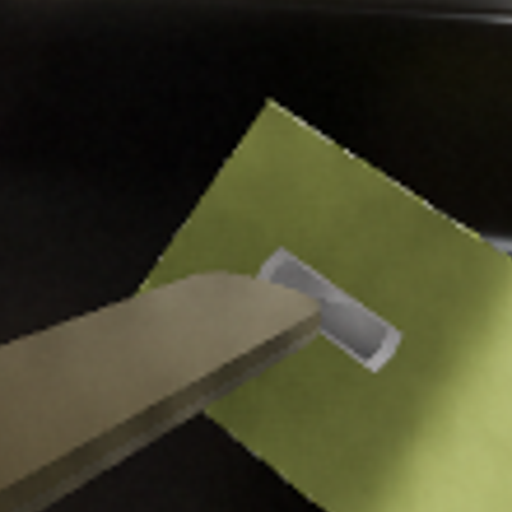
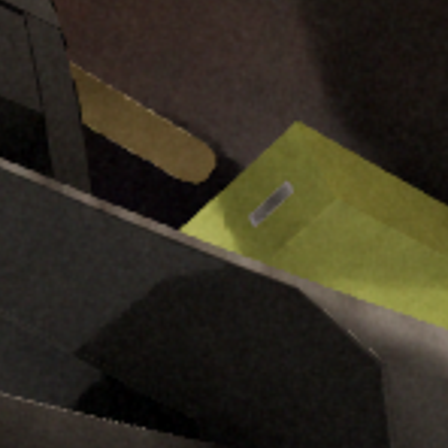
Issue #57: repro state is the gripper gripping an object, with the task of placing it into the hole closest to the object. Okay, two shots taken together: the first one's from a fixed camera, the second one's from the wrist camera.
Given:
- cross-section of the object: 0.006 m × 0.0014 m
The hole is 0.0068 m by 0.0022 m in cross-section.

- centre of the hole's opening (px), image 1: [326, 308]
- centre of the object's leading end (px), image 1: [272, 297]
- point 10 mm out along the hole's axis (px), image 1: [285, 300]
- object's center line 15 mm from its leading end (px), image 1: [166, 348]
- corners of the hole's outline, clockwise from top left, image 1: [285, 254], [392, 331], [369, 364], [263, 285]
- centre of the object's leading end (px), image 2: [209, 171]
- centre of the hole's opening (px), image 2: [270, 203]
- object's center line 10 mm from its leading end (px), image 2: [151, 137]
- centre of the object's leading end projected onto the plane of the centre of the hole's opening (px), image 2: [271, 203]
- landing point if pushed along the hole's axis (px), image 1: [325, 307]

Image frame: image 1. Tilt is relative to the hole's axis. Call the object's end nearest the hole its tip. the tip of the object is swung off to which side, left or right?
right

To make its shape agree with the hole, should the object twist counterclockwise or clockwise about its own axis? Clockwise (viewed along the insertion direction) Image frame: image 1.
clockwise

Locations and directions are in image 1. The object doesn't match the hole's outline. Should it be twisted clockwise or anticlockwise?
clockwise

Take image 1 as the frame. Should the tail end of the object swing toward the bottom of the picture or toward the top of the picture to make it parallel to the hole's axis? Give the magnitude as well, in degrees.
10 degrees up
